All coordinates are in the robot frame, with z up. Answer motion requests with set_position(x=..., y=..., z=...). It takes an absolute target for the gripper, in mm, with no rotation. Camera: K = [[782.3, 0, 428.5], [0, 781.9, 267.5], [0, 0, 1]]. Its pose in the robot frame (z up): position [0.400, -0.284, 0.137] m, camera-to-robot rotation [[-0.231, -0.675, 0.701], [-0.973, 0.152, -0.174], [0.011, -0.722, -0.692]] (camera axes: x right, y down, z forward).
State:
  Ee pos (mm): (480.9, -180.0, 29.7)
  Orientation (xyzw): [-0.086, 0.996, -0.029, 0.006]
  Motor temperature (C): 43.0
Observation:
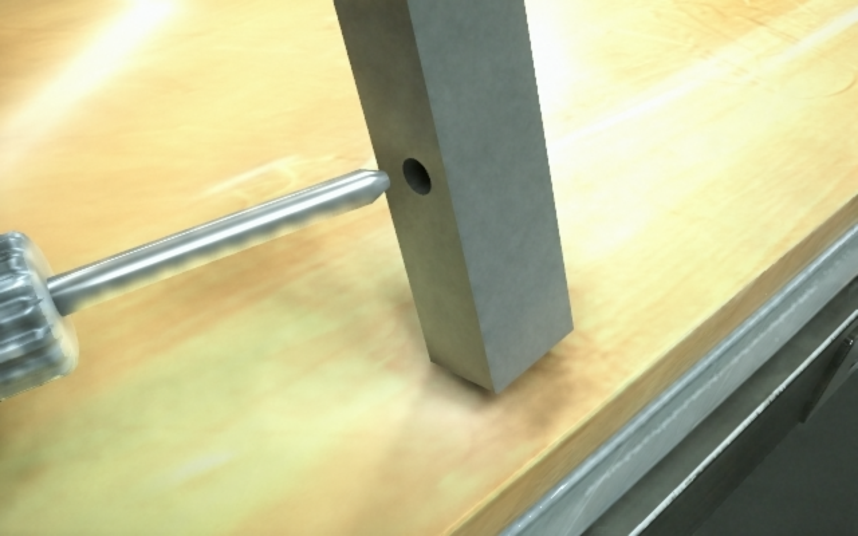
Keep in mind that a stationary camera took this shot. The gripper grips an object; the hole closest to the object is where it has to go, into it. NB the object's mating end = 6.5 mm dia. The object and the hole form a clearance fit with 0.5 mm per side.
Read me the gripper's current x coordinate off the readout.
480.9
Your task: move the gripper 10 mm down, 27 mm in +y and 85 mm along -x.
set_position(x=395.9, y=-153.0, z=19.7)
